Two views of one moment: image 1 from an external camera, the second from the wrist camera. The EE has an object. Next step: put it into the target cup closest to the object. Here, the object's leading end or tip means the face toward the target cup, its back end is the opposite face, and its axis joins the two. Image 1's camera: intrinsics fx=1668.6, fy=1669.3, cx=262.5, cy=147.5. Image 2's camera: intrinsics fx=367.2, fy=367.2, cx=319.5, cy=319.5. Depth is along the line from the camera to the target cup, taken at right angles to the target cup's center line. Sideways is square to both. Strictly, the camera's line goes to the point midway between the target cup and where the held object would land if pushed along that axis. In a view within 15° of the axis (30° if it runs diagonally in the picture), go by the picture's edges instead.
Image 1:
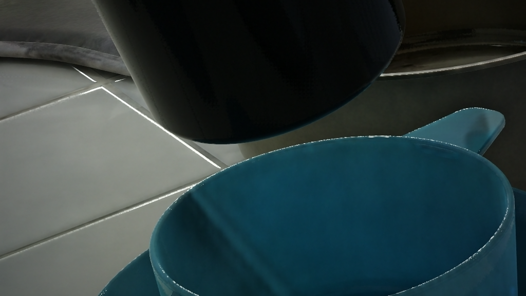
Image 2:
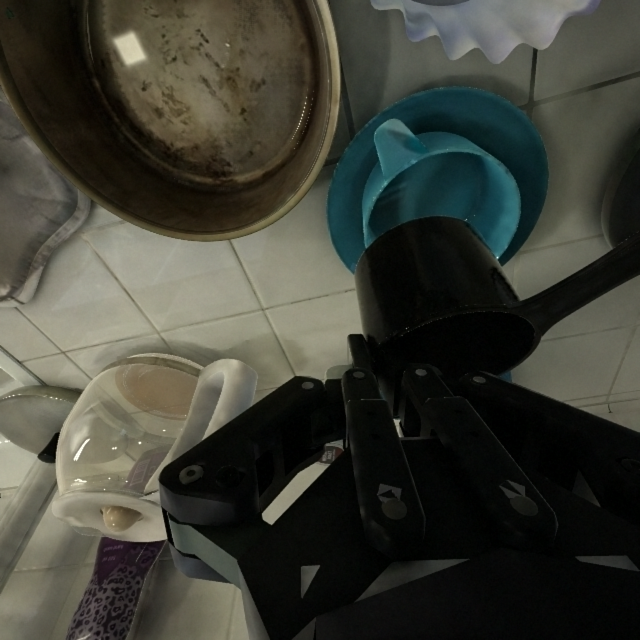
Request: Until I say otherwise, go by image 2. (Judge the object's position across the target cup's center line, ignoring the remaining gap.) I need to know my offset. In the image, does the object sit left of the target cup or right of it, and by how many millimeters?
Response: Left of it, 20 mm
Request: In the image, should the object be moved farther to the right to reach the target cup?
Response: Yes
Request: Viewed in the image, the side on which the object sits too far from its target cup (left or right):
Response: Left
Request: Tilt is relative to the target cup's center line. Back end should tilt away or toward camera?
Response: toward
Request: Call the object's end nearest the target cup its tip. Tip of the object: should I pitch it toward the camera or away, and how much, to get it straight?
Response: Away, 14°
